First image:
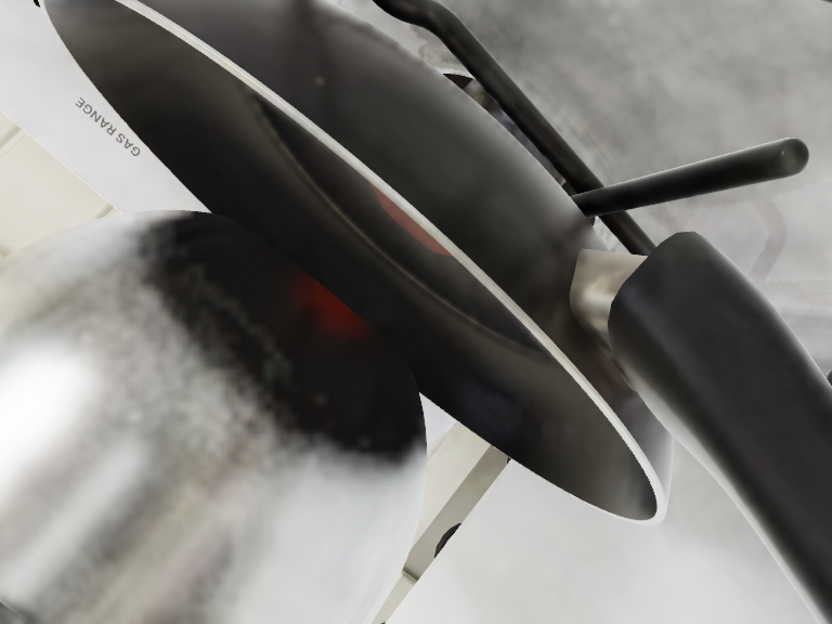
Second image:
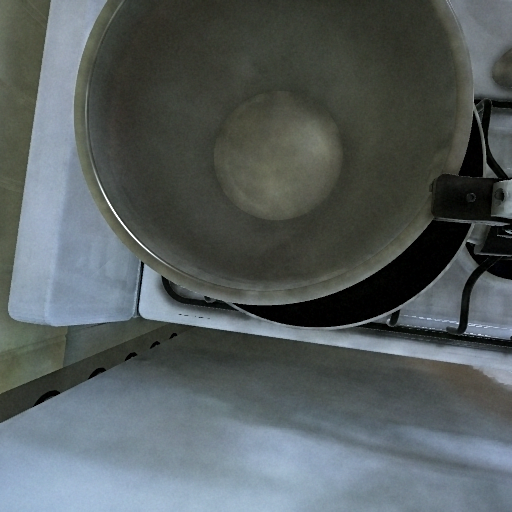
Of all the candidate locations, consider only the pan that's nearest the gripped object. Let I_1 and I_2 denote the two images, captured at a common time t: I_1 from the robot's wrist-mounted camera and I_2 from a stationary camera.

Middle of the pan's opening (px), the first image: (347, 295)
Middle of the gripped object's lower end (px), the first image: (317, 297)
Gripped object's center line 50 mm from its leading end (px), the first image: (240, 389)
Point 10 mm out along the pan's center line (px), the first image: (330, 314)
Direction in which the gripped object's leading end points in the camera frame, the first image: [0.61, -0.77, 0.17]
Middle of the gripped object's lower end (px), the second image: (277, 156)
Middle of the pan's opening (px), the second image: (314, 166)
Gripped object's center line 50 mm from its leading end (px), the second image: (272, 138)
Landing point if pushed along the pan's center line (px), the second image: (277, 157)
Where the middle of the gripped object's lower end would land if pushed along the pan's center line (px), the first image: (325, 288)
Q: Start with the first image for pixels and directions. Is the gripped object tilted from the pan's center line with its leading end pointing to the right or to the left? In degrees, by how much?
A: Left, 1°
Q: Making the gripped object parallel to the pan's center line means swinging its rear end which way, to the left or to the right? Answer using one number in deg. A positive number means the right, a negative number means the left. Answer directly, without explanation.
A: -1
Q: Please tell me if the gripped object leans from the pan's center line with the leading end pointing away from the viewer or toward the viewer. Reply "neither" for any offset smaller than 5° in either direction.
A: neither
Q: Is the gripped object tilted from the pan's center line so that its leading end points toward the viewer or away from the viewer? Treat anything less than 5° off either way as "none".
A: none
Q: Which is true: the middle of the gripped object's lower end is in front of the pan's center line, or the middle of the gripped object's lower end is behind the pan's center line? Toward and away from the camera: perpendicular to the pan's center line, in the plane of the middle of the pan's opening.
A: Behind
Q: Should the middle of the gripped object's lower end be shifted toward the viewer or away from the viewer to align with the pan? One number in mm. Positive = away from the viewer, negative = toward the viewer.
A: -29.7
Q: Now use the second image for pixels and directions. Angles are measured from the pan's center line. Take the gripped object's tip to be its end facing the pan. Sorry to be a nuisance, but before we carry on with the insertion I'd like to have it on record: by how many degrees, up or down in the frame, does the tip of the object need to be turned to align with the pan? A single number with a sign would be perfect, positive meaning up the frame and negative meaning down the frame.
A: -2°
